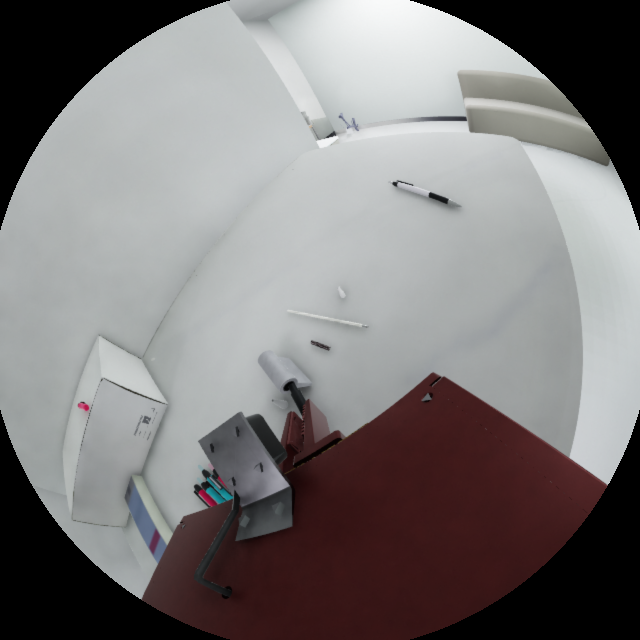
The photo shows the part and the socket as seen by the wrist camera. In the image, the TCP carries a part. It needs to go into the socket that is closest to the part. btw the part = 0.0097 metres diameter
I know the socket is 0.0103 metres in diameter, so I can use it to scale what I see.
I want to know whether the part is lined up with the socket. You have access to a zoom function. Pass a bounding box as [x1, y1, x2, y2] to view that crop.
[250, 350, 350, 450]
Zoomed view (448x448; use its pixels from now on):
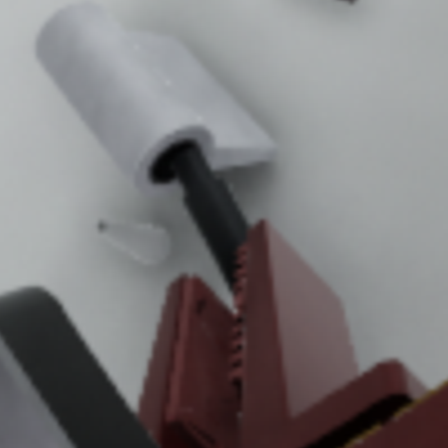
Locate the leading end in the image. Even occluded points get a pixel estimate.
(187, 160)
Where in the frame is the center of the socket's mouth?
(174, 162)
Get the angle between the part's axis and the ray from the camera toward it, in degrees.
58°
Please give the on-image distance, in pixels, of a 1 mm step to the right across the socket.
5.0
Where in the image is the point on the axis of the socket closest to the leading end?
(178, 166)
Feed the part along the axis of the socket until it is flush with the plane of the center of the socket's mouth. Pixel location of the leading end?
(183, 155)
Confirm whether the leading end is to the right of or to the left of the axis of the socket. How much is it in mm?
Right, 2.2 mm
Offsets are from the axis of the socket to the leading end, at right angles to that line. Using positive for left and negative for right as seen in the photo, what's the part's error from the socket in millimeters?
-2.2 mm
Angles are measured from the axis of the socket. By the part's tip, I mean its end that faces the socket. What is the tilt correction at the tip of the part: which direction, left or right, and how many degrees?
Left, 10°
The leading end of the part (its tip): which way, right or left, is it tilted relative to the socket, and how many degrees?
Right, 10°
